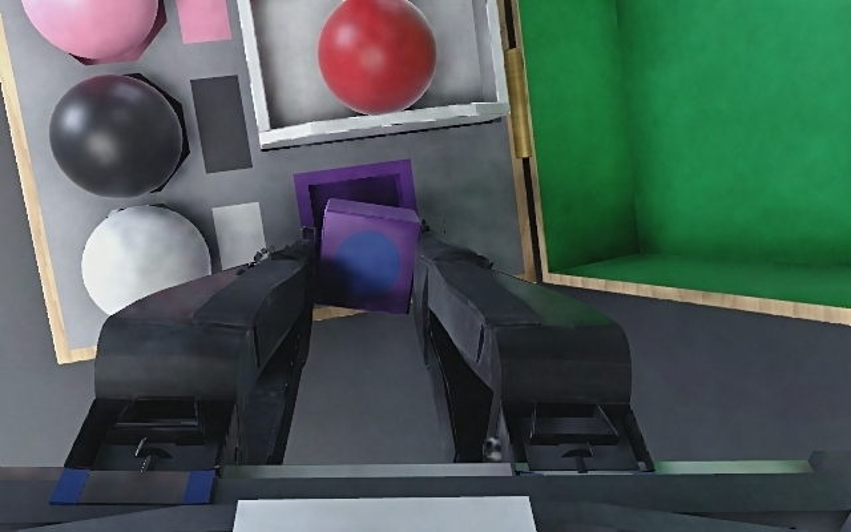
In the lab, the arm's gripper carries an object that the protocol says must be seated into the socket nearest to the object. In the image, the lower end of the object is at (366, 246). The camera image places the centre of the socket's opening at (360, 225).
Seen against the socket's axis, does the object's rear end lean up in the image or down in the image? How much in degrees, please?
6 degrees down
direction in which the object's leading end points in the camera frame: [-0.09, -0.21, 0.97]

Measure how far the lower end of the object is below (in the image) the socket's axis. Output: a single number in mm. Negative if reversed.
4.7

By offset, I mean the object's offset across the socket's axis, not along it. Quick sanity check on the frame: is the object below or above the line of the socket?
Below
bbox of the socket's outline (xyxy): [307, 174, 411, 277]

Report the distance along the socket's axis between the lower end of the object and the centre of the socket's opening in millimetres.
Hard to tell from nearly end-on: about 2 to 23 mm. A look from the side would settle it.
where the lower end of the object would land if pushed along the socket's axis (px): (360, 242)
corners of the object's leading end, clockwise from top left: (329, 197), (415, 209), (403, 293), (318, 282)

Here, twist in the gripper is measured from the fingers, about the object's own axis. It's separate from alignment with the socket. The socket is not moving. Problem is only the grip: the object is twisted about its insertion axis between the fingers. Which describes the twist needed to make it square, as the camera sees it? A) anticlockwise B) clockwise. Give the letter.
A

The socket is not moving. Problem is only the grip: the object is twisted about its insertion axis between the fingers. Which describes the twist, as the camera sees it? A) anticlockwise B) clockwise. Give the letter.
B
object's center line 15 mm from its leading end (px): (367, 257)

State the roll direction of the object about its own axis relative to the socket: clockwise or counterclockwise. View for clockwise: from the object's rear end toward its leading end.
clockwise

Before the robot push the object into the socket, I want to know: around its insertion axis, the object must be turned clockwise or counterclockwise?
Counterclockwise
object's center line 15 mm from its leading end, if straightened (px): (374, 250)
